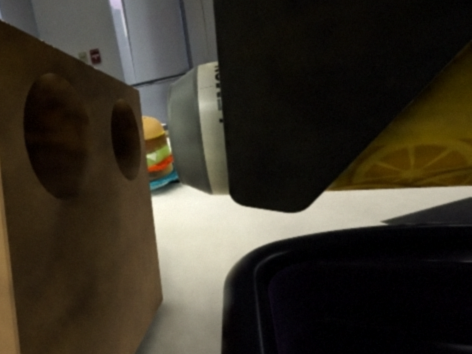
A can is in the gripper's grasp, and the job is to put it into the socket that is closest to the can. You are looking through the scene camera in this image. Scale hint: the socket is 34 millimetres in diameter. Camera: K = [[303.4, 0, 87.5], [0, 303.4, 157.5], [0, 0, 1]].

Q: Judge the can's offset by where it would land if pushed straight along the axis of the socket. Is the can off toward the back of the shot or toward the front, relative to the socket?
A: Toward the back

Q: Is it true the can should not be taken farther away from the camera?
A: Yes

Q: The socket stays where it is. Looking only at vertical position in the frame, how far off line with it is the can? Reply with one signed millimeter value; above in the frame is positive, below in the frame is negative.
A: -4 mm
